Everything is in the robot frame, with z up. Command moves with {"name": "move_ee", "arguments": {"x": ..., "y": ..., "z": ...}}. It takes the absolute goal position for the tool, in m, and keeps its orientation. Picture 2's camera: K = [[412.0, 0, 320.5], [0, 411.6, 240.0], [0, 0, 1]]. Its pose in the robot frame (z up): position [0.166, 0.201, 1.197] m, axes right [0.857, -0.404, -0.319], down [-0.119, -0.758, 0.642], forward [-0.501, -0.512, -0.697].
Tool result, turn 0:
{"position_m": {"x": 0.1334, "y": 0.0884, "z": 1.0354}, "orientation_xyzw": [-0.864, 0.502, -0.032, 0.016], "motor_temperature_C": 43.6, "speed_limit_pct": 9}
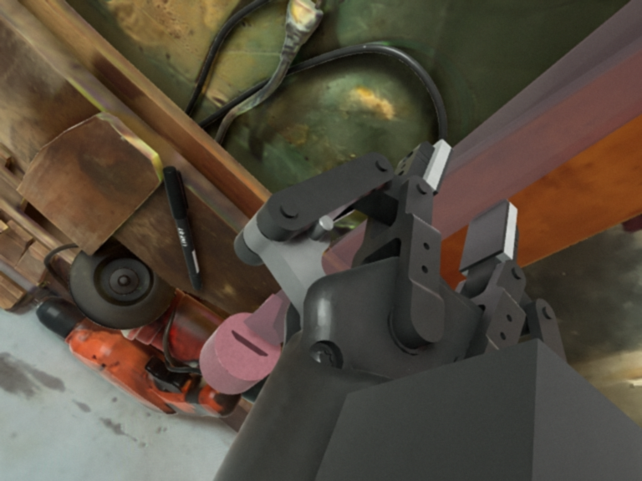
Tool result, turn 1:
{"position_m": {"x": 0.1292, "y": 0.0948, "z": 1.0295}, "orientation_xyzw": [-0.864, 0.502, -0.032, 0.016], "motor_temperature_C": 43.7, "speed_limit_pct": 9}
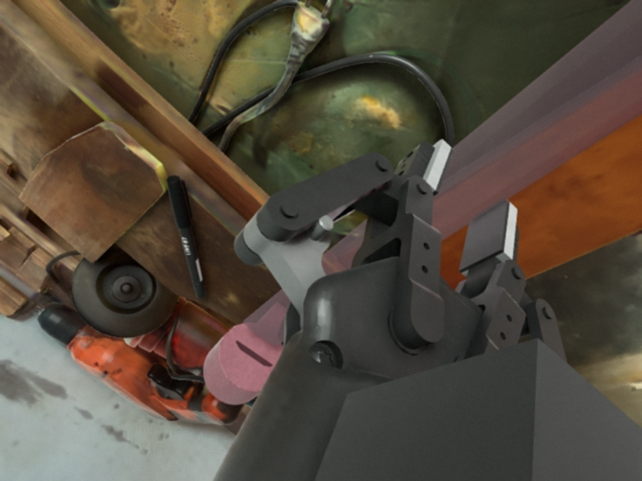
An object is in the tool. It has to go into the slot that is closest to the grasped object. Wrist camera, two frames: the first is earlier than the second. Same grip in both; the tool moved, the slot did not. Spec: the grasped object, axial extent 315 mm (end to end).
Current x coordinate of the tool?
0.1292 m
